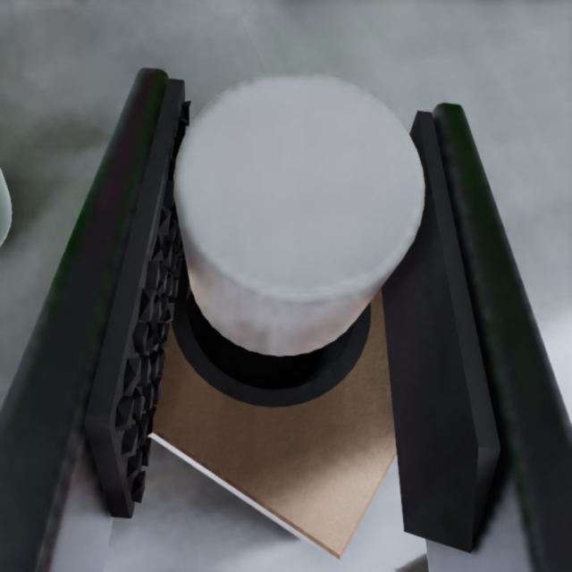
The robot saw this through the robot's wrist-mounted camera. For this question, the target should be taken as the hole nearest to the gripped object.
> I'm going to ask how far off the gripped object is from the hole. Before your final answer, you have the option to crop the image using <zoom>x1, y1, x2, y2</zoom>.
<zoom>80, 140, 420, 480</zoom>
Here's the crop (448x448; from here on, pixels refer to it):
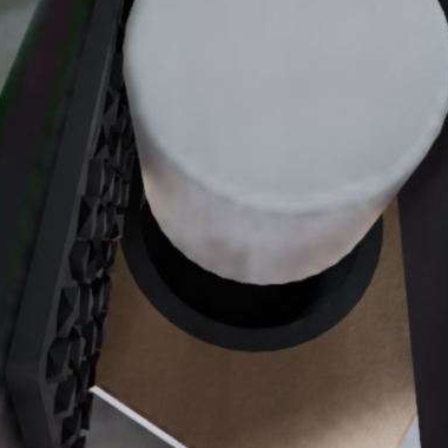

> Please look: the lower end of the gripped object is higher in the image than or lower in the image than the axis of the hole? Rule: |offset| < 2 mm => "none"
Higher

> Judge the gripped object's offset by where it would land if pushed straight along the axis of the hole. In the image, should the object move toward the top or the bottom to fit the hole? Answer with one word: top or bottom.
bottom

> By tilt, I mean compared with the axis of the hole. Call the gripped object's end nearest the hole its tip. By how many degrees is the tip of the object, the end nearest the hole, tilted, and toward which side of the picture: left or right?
7° to the right

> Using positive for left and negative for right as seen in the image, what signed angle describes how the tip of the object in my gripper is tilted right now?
-7°
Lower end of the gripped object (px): (264, 167)
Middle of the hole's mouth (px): (254, 215)
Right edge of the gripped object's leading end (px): (382, 170)
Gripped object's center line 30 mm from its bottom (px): (288, 66)
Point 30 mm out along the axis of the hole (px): (305, 147)
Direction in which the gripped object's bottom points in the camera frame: [-0.08, 0.28, 0.96]

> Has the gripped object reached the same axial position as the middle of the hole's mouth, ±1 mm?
No
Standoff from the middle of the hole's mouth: 13.7 mm
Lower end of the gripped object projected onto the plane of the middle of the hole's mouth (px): (245, 195)
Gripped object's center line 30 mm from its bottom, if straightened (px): (326, 71)
